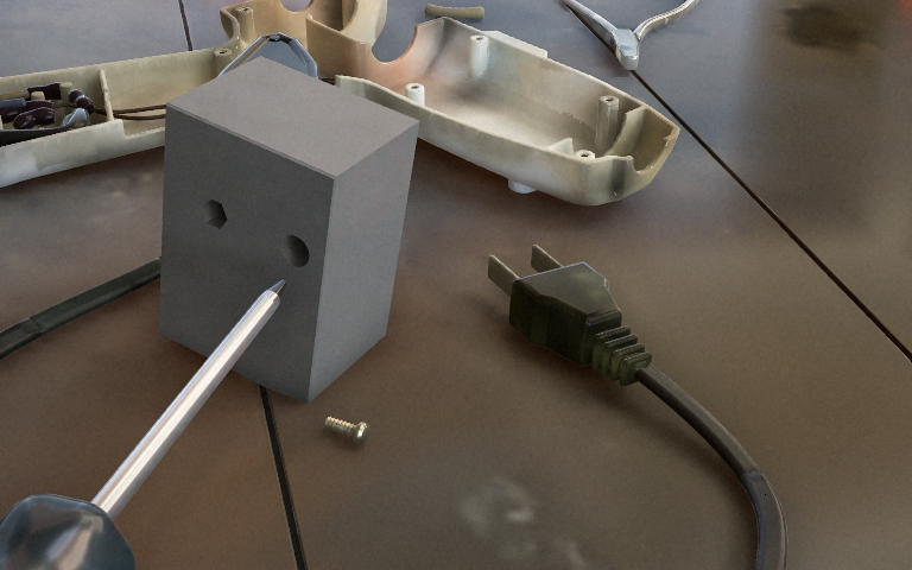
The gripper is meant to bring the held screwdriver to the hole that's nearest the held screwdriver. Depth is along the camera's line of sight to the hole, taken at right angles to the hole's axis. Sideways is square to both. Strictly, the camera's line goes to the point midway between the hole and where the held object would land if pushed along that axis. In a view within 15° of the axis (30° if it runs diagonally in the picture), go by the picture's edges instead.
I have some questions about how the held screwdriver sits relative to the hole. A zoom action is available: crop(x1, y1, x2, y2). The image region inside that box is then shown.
crop(150, 200, 370, 420)
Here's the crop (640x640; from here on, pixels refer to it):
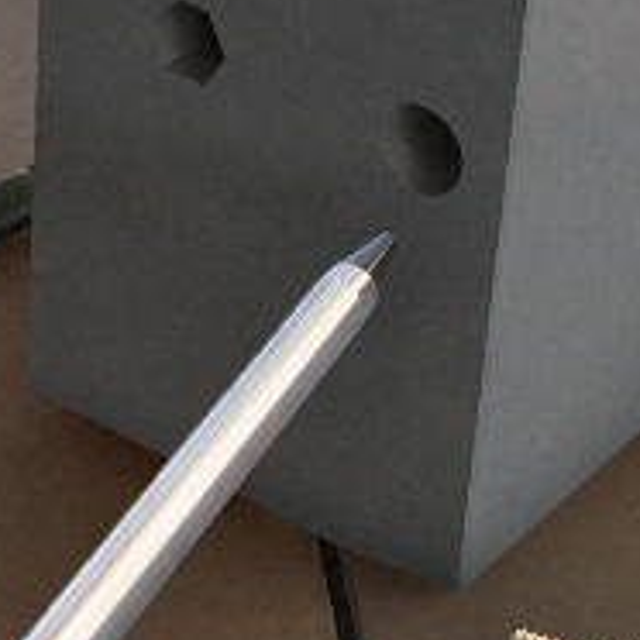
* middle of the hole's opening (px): (420, 149)
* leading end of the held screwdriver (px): (387, 240)
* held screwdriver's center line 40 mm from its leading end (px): (141, 553)
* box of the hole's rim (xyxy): [377, 102, 462, 195]
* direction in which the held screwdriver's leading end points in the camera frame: [0.24, -0.45, 0.86]
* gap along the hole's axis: 4.2 mm
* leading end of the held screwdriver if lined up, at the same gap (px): (383, 175)
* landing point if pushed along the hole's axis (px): (423, 214)
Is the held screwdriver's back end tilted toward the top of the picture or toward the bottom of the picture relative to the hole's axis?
down
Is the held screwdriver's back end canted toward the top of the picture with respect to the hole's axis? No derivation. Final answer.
no
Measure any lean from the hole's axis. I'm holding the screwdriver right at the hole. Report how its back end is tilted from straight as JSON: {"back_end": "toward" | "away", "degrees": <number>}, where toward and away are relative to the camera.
{"back_end": "toward", "degrees": 13}
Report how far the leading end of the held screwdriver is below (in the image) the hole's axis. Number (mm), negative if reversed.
3.7
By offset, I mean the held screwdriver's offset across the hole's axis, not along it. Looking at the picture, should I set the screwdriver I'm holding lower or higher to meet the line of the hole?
higher
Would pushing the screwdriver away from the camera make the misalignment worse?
Yes
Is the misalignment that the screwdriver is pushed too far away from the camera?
Yes
